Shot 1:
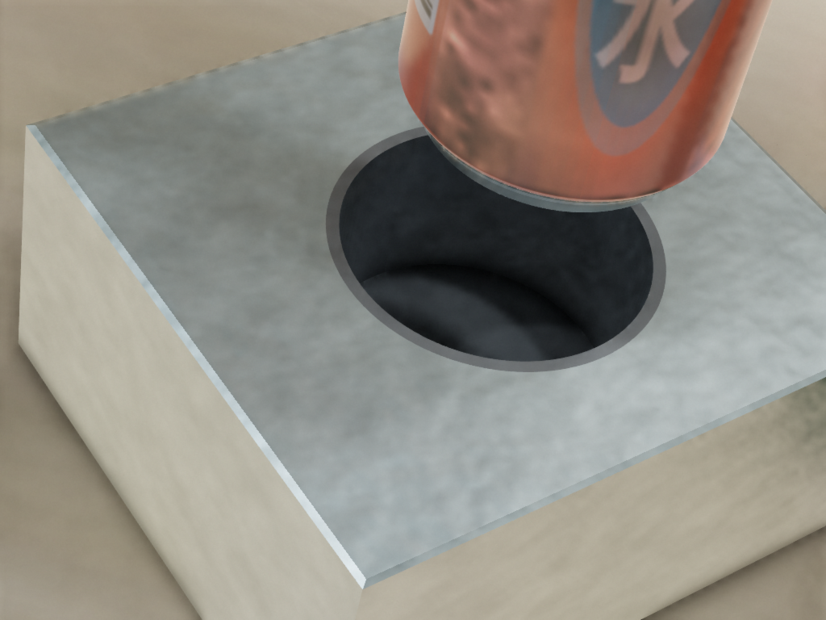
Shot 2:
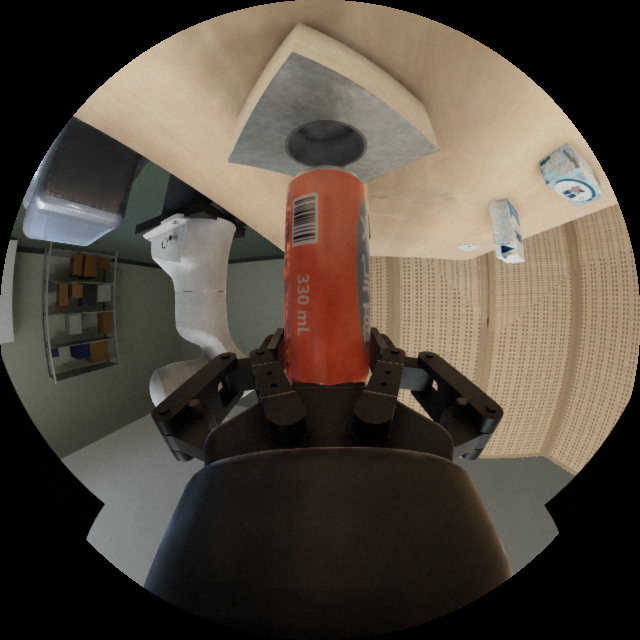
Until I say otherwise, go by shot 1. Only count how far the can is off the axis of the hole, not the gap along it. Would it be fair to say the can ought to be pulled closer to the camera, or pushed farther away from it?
pushed

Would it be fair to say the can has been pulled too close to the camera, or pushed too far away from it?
pulled

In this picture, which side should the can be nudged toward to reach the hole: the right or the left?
It should be nudged toward the left.

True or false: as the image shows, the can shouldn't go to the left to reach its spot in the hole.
False
